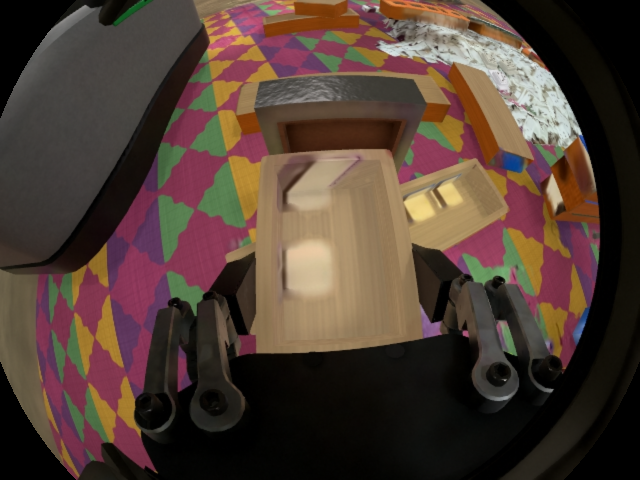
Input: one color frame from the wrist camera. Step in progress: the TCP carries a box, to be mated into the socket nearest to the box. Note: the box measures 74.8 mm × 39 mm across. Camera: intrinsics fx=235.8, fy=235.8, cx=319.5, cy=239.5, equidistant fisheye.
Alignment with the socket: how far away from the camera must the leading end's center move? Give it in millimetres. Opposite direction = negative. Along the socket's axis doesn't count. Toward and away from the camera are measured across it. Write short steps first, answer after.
Leading end at [326, 169], socket at [342, 141]
Gap along the axis ≈ 27.9 mm
Pushed straight in, it lands at [324, 138]
Its miss has a component of 5.4 px towards the camera
Scale that way ≈ 0.94 px/mm
Offset = 5.4 / 0.94 = 5.7 mm
Answer: 5.7
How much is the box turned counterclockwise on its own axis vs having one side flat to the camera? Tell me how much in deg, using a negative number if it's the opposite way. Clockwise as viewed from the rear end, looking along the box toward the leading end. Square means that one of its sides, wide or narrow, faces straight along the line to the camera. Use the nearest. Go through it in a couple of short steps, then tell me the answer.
Across its leading end, its midline runs from [269, 174] to [383, 168]
Square to the camera, that would run from [269, 175] to [384, 166]
So it's rolled about 2° clockwise
Answer: -2
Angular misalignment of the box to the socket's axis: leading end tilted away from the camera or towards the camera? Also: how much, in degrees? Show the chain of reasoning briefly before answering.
If it were straight, the box would be seen about 54° from end-on
It's seen about 54° from end-on
Its rear end leans 54 - 54 = 0°
Answer: 0 degrees
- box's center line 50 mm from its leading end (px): [332, 245]
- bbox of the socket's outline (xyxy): [282, 121, 402, 163]
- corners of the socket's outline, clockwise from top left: [282, 123], [402, 121], [389, 159], [290, 163]
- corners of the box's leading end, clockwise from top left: [261, 155], [389, 148], [378, 183], [275, 189]
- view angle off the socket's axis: 48 degrees
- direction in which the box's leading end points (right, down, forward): [-0.05, -0.95, 0.32]
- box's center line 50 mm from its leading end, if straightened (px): [332, 245]
